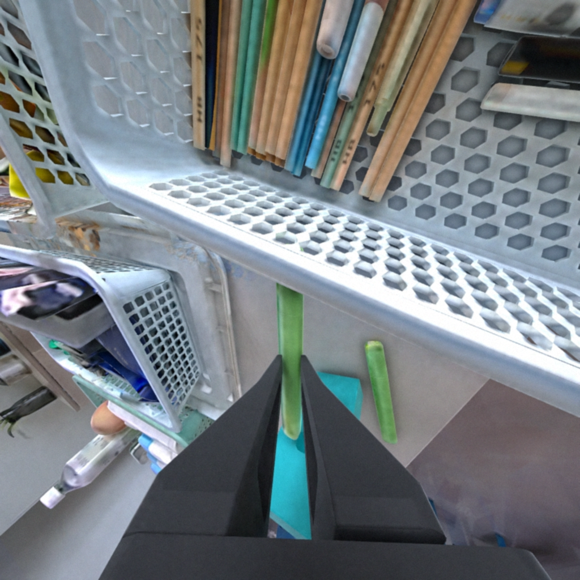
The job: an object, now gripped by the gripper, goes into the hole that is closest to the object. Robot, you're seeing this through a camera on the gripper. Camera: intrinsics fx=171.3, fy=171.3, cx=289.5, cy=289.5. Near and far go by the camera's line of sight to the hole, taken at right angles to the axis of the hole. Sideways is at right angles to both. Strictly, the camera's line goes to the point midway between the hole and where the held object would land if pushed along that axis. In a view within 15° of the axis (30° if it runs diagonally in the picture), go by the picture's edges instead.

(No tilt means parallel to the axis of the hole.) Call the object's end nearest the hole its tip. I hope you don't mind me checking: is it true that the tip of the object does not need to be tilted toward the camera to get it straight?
No
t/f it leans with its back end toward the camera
true
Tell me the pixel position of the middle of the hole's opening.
[307, 443]
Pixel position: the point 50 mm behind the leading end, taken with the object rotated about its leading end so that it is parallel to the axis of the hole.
[270, 387]
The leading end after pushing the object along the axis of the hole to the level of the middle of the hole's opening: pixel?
[298, 446]
